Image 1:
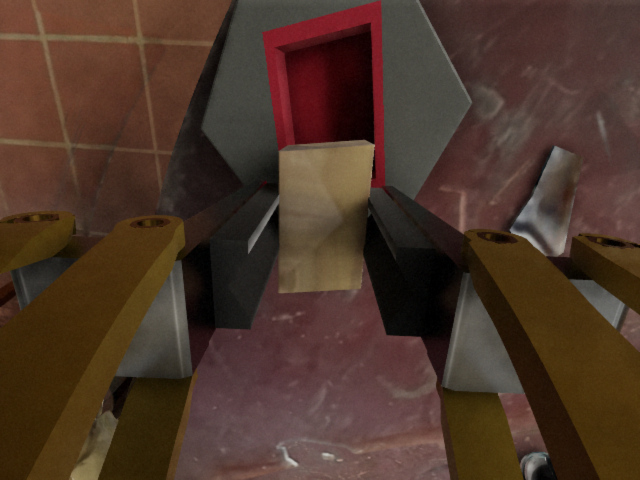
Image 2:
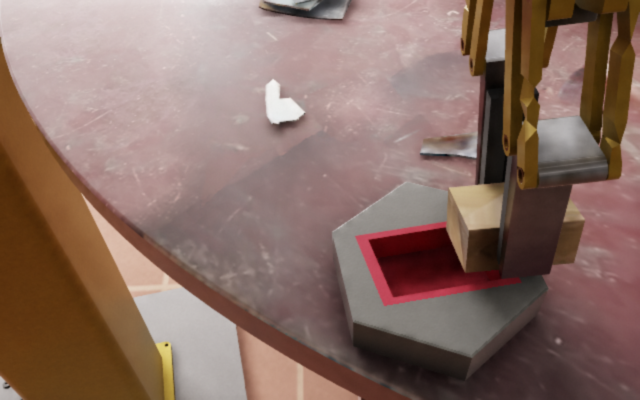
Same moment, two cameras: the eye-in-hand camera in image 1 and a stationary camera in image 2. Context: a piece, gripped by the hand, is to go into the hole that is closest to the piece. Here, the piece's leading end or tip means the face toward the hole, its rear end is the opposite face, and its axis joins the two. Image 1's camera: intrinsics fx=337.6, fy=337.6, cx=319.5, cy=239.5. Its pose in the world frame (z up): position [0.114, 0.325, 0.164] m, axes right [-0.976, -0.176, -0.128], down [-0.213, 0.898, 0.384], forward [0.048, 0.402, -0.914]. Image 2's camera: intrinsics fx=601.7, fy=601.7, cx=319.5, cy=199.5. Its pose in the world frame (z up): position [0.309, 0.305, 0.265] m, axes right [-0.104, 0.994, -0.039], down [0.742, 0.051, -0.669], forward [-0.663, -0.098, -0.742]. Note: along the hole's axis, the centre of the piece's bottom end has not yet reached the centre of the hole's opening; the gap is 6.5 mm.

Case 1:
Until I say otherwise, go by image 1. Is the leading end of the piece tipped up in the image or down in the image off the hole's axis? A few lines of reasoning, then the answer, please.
Leading end at (323, 204)
20 mm back along its center line: (322, 218)
If it were straight, that would be at (316, 221)
The difference has a component of 2.9 px up in the image
At about 2.62 px/mm, that's 2.9 / 2.62 = 1.1 mm
Its rear end leans asin(1.1 / 20) = 3° that way, so its leading end points down in the image
So: down
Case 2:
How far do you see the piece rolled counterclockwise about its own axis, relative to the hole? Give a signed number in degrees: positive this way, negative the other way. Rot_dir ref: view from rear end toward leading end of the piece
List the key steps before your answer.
Across its leading end, its midline runs from (286, 203) to (359, 206)
Matched to the hole, that would run from (287, 208) to (359, 201)
So it's rolled about 8° clockwise
So: -8
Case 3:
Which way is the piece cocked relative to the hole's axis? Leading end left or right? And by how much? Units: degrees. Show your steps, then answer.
Leading end at (323, 204)
20 mm back along its center line: (322, 218)
If it were straight, that would be at (316, 221)
The difference has a component of 6.2 px right
At about 2.75 px/mm, that's 6.2 / 2.75 = 2.3 mm
Its rear end leans asin(2.3 / 20) = 7° that way, so its leading end points left
So: left, 7 degrees
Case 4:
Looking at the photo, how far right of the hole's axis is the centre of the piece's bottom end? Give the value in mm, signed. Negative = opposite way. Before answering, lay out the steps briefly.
Leading end at (323, 204), hole at (327, 116)
Gap along the axis ≈ 6.5 mm
Pushed straight in, it lands at (324, 200)
Its miss has a component of 2.3 px left
Scale that way ≈ 2.4 px/mm
Offset = 2.3 / 2.4 = 1.0 mm
So: -1.0
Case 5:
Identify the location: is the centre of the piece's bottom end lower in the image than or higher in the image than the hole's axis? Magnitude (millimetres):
lower, 34.3 mm
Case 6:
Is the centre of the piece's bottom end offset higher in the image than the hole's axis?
no
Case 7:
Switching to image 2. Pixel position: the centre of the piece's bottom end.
(507, 245)
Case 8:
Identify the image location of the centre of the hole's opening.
(435, 258)
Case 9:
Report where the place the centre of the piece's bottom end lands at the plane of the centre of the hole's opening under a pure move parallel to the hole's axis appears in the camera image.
(504, 254)
